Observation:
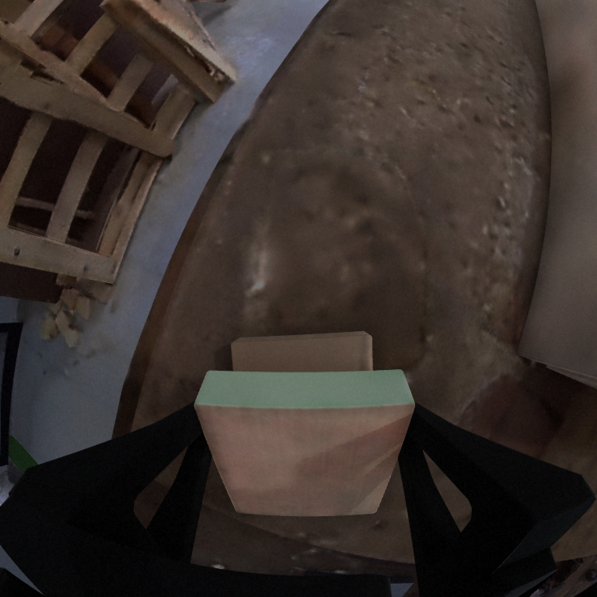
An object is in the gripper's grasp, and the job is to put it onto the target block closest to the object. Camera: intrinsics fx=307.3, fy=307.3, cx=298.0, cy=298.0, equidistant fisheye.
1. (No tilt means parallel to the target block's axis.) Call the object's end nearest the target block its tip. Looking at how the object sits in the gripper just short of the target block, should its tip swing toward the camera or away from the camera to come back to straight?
Its tip should swing 26° away from the camera.
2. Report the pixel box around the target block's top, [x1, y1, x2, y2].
[229, 333, 373, 486]
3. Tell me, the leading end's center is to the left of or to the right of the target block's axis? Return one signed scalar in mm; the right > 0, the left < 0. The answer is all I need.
+0.4
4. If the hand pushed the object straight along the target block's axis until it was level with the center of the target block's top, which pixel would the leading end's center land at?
(306, 420)
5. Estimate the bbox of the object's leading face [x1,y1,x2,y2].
[205, 368, 404, 485]
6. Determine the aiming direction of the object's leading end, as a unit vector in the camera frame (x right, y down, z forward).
[0.03, -0.45, 0.89]
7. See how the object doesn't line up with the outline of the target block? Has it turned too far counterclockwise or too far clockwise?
clockwise
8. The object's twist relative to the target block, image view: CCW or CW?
CW
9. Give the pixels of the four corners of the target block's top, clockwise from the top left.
(229, 341), (373, 333), (372, 481), (246, 486)
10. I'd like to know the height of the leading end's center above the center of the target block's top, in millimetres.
26.2 mm
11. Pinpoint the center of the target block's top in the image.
(305, 419)
